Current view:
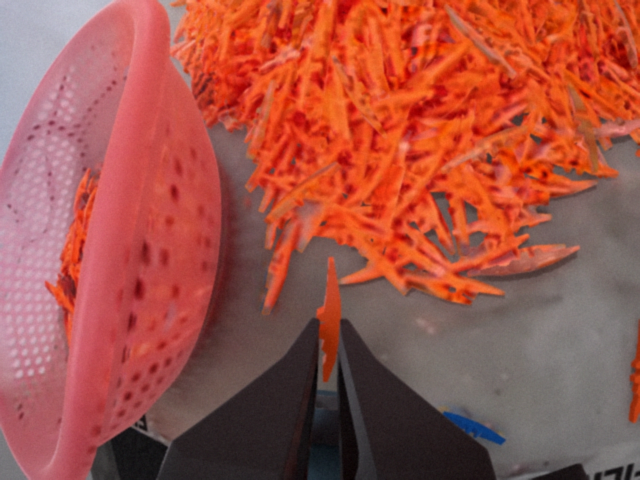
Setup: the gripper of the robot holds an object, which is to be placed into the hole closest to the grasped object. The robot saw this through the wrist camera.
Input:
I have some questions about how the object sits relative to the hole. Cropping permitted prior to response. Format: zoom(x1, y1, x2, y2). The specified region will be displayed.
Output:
zoom(250, 310, 380, 440)
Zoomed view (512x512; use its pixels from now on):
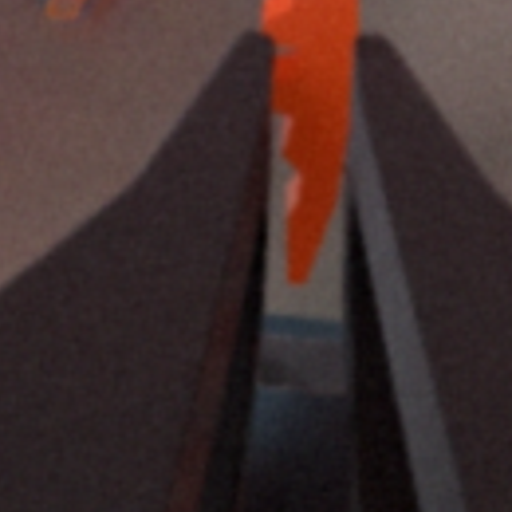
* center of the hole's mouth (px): (312, 365)
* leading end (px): (297, 268)
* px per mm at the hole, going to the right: 9.7
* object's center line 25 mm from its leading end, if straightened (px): (334, 48)
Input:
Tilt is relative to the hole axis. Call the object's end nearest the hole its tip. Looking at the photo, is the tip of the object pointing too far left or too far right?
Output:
It's pointing too far right.
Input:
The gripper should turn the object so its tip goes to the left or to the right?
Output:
So the tip goes to the left.
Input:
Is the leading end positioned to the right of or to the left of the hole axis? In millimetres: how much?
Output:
left, 3.2 mm
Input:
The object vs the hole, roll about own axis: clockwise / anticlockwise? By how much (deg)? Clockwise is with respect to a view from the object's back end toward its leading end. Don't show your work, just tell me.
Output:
anticlockwise, 1 degree
